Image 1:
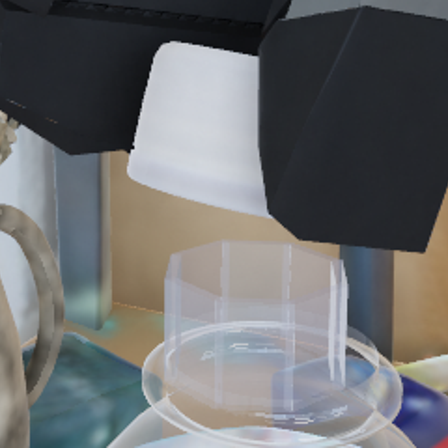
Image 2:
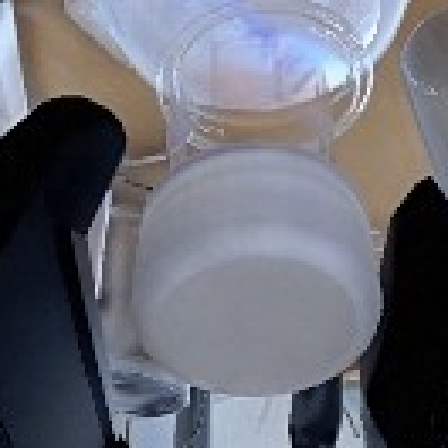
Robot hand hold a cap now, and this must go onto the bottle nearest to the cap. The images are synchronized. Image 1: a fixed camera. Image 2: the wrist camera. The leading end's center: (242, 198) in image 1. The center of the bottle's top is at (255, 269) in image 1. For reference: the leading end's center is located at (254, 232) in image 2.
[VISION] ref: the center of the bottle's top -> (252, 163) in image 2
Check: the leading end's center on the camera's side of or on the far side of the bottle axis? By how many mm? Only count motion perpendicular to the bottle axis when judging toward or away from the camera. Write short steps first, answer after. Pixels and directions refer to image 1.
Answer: Image 1: leading end at (242, 198), bottle at (255, 269)
Image 2: leading end at (254, 232), bottle at (252, 163)
Let g be the gap along the axis, d the offset away from image 1's camera, and s the offset to the right in image 1
s ≈ -1.9 mm
In image 1 it looks 8.8 mm out along the axis: 0.94 g + 0.34 d = 8.8
In image 2 it looks -0.1 mm across the axis (right is positive): -0.74 d + 0.67 s = -0.1
Solving: g = 9.9 mm, d = -1.6 mm
Answer: 1.6 mm to the camera's side
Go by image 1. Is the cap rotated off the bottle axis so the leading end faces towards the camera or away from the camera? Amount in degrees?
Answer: 10° towards
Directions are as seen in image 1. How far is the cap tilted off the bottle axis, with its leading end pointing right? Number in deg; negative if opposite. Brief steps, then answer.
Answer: Leading end at (242, 198)
10 mm back along its center line: (258, 120)
If it were straight, that would be at (243, 120)
The difference has a component of 14.8 px right
At about 8.0 px/mm, that's 14.8 / 8.0 = 1.8 mm
Its back end leans asin(1.8 / 10) = 10° that way, so its leading end points left
Answer: -10
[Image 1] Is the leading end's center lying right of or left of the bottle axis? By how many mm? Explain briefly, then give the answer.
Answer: Leading end at (242, 198), bottle at (255, 269)
Gap along the axis ≈ 9.9 mm
Pushed straight on, it lands at (240, 273)
Its miss has a component of 14.9 px left
Scale that way ≈ 7.81 px/mm
Offset = 14.9 / 7.81 = 1.9 mm
Answer: 1.9 mm left
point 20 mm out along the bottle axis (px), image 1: (258, 117)
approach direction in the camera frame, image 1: [-0.01, 0.99, 0.17]
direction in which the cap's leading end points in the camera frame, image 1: [-0.21, 0.98, 0.01]
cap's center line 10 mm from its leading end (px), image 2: (255, 285)
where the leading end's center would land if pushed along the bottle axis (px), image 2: (252, 174)
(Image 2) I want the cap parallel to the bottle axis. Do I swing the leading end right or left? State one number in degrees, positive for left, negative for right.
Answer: 0
